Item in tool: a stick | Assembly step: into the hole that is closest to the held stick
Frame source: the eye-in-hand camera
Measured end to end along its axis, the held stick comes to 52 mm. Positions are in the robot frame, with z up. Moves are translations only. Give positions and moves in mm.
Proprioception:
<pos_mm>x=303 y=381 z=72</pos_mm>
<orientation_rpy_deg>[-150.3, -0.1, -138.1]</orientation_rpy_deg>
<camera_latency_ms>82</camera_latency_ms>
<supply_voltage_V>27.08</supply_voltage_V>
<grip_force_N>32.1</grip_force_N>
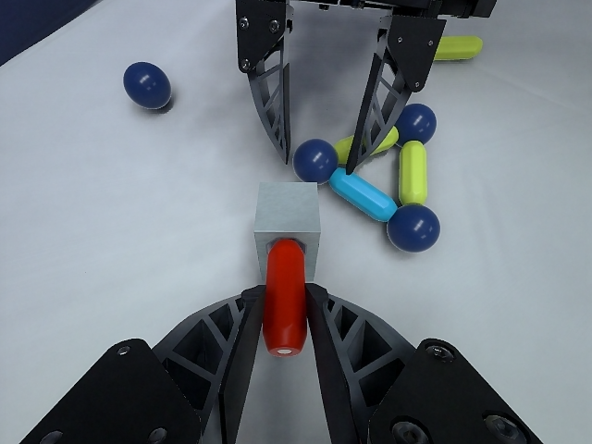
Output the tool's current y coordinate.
381 mm
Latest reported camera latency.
82 ms
